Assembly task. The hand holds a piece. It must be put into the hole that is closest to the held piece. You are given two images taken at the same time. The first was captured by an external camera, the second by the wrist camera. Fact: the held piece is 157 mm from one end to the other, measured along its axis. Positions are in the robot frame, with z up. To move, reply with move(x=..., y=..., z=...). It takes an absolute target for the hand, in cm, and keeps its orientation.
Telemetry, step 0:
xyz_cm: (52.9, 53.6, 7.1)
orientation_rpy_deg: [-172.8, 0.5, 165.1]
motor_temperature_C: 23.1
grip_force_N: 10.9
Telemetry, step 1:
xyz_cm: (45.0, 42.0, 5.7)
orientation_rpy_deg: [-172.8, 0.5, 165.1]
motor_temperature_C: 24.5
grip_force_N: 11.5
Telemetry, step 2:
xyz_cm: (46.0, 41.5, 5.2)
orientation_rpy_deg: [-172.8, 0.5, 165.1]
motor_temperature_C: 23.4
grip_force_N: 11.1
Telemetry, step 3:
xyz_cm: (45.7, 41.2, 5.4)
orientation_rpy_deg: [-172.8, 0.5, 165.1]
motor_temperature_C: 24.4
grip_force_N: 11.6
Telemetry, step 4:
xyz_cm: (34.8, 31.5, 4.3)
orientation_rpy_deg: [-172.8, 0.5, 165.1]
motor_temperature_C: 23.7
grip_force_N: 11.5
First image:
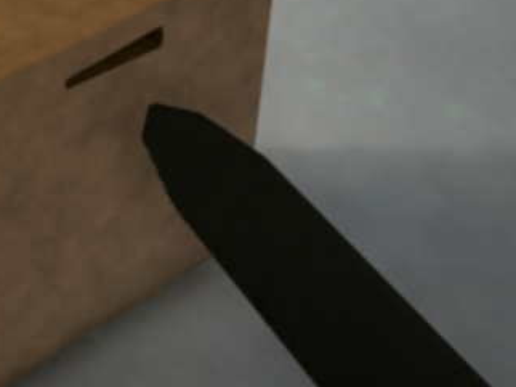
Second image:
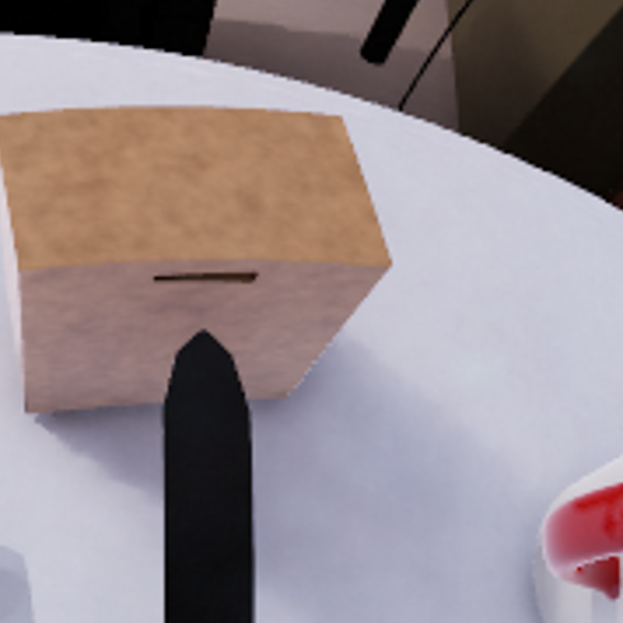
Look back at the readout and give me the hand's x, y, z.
(34.8, 31.5, 4.3)
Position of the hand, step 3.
(45.7, 41.2, 5.4)
